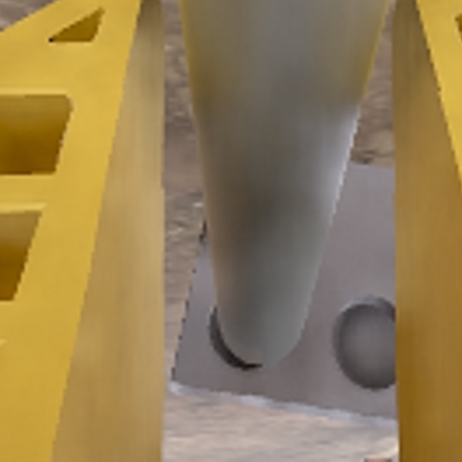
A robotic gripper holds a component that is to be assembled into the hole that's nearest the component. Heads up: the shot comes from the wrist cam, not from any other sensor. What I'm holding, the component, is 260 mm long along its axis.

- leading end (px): (262, 313)
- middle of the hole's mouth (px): (248, 321)
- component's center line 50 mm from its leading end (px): (265, 263)
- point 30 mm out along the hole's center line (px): (253, 294)

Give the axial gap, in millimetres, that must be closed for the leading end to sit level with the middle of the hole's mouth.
Unclear when looking along the axis: roughly 23 to 51 mm. A side view would help.
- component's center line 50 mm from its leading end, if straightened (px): (275, 255)
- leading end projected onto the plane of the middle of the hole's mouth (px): (255, 338)

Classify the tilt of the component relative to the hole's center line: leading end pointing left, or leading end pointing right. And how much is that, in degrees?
right, 3°

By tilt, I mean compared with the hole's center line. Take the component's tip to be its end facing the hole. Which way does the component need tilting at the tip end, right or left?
Left

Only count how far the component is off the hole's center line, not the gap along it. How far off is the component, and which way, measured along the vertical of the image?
5.2 mm toward the bottom

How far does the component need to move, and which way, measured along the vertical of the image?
5.2 mm toward the top
